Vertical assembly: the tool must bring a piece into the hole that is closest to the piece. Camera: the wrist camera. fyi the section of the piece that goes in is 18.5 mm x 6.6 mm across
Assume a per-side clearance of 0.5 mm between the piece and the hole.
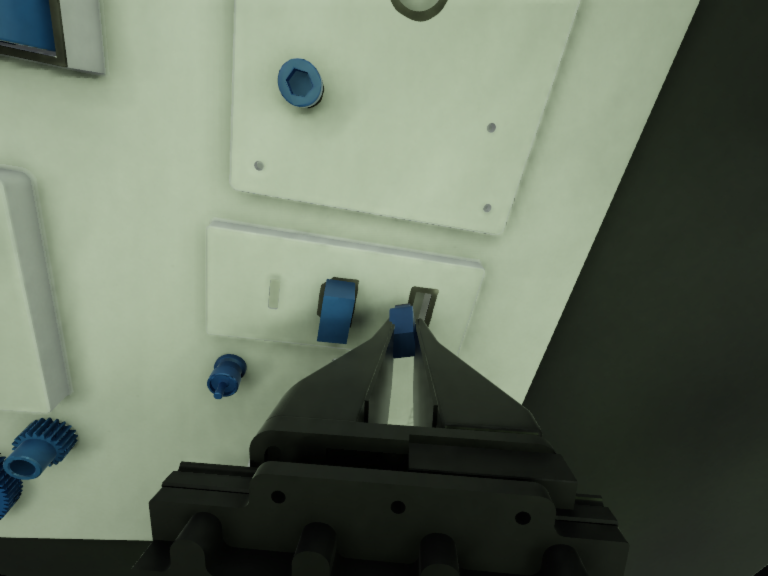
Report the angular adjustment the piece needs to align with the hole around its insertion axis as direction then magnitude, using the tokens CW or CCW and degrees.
CW 20

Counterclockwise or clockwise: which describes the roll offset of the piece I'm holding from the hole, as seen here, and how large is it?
Counterclockwise, 20°.

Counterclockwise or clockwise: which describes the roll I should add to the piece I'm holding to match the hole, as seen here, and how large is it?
Clockwise, 20°.

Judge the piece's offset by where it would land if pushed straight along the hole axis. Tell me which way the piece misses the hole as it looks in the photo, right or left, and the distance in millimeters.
Left, 7.5 millimeters

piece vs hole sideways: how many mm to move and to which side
7.5 mm, right

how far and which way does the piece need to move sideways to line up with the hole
7.5 mm right

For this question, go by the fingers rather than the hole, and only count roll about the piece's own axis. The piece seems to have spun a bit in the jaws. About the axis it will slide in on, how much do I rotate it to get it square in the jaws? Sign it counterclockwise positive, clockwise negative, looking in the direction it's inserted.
-11°

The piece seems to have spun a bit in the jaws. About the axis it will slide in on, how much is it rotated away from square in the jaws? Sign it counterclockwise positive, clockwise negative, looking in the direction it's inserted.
11°

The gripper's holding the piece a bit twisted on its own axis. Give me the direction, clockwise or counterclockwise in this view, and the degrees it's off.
Counterclockwise, 11°

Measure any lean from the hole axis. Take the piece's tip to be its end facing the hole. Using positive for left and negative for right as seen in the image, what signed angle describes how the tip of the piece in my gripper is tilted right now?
-6°

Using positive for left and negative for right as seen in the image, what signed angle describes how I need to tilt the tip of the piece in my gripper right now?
6°

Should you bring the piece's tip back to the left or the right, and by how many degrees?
The left, 6°

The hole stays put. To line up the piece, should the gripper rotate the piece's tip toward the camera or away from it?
Rotate the tip 15° toward the camera.

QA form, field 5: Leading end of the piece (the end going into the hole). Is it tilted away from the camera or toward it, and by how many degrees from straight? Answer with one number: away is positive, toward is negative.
15°

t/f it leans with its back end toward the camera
true
